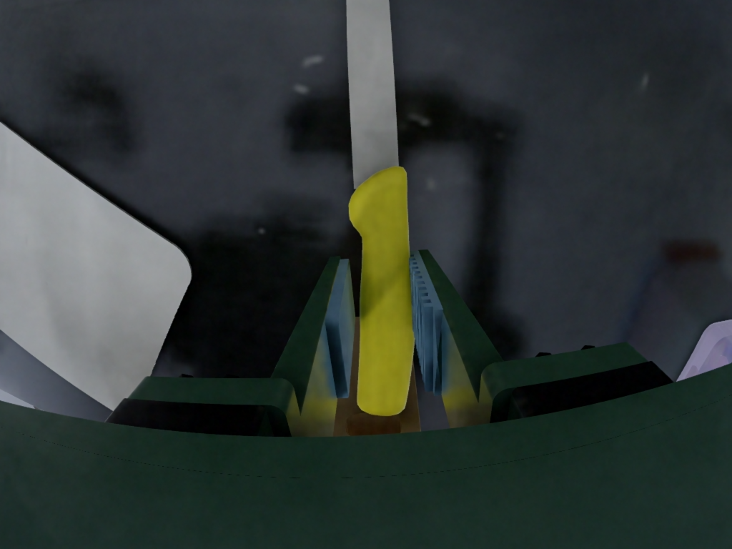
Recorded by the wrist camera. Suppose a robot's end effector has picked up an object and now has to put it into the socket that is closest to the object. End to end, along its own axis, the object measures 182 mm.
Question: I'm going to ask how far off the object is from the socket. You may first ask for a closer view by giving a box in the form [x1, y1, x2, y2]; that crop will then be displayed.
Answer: [270, 260, 520, 510]
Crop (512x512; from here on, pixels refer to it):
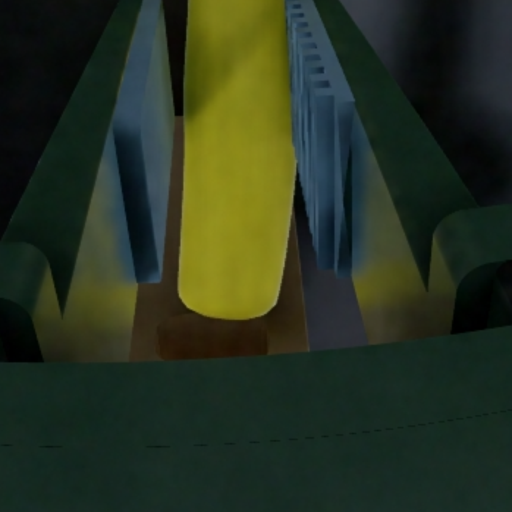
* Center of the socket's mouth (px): (211, 340)
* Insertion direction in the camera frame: [0.05, 0.85, 0.53]

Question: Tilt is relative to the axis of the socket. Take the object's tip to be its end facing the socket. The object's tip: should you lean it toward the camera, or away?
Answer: away
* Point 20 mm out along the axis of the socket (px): (208, 279)

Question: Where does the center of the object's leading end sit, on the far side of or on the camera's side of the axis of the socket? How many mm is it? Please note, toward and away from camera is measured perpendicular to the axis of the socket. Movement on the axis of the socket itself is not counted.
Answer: 0.4 mm to the far side

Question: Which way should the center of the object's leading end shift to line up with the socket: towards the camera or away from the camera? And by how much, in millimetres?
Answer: 0.4 mm towards
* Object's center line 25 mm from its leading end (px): (233, 208)
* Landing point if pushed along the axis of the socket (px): (232, 337)
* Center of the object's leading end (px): (232, 313)
